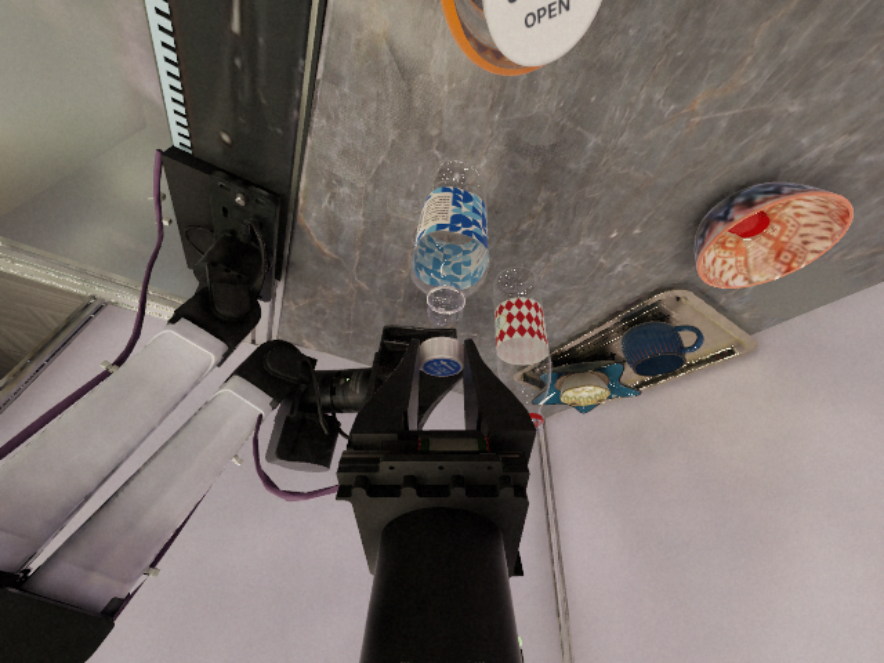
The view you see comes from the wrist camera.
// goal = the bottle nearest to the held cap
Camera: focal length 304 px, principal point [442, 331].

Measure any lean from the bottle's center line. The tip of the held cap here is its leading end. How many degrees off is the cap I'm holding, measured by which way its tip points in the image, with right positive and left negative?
-4°
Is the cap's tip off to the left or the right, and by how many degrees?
The left, 4°
